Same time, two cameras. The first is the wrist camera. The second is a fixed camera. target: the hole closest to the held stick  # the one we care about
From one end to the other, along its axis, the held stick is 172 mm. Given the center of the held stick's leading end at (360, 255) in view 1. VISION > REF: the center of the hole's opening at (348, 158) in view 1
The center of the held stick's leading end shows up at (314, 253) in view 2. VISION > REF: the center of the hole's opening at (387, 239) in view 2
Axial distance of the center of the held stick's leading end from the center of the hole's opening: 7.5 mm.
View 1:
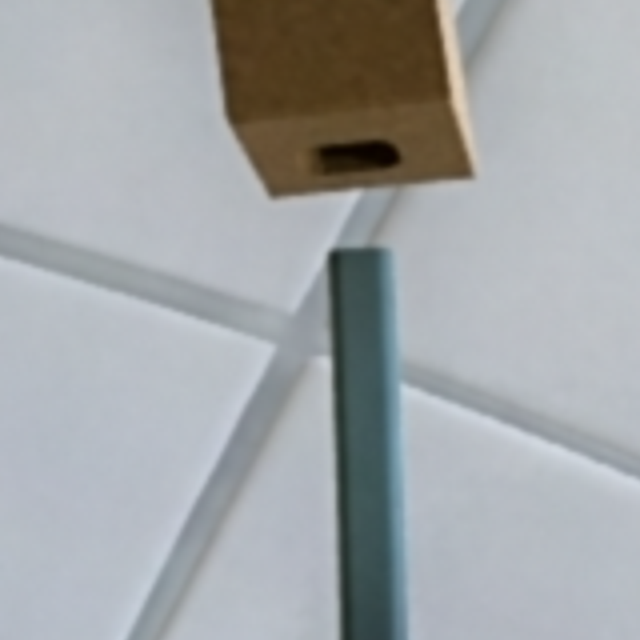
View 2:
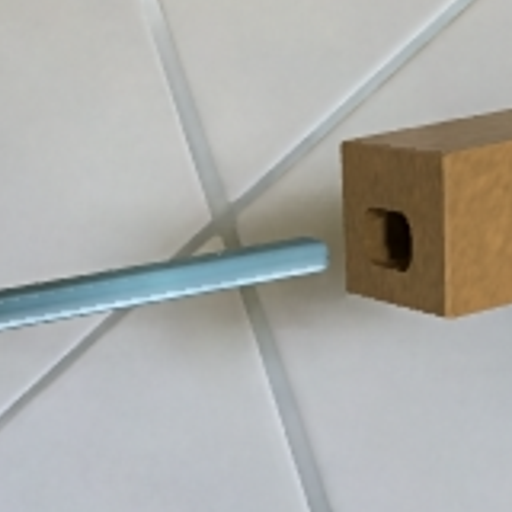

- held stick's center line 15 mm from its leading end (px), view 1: (369, 461)
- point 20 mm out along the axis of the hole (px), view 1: (380, 427)
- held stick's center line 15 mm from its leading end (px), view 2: (153, 282)
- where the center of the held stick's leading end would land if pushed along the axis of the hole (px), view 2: (387, 237)
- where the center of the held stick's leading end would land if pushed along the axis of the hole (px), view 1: (348, 157)

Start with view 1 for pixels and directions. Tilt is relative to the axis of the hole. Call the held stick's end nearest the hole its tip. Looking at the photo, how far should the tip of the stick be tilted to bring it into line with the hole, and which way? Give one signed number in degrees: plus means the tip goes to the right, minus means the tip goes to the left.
-4°

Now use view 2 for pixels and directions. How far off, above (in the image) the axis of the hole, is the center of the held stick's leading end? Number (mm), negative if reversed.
0
